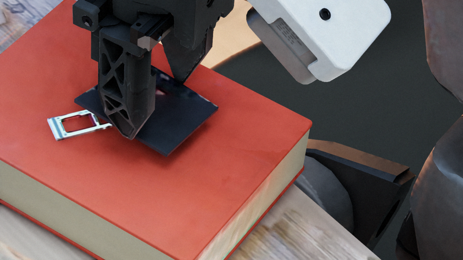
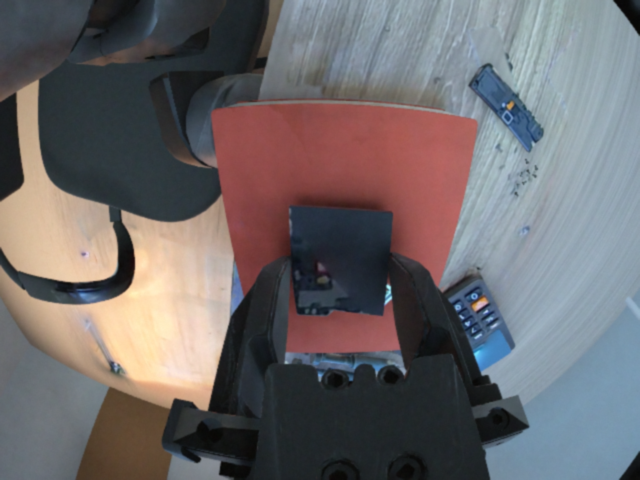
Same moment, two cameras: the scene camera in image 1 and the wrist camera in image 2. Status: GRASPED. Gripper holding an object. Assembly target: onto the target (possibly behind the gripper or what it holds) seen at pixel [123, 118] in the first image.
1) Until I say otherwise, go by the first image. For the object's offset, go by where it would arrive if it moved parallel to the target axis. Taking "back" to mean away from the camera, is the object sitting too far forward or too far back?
too far forward

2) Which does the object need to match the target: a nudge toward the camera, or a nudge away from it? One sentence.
It needs a nudge away from the camera.

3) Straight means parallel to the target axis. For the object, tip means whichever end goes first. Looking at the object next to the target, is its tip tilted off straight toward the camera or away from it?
Its tip is tilted off away from the camera.

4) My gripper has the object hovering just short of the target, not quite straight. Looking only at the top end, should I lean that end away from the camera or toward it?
Away from the camera.

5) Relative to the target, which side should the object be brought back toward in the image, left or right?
Left

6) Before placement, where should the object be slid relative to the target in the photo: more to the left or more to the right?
It should be slid more to the left.

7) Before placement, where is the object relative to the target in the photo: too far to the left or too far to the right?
It's too far to the right.

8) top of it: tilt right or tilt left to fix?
left

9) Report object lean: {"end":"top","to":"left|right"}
{"end":"top","to":"right"}

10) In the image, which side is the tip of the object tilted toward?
Left
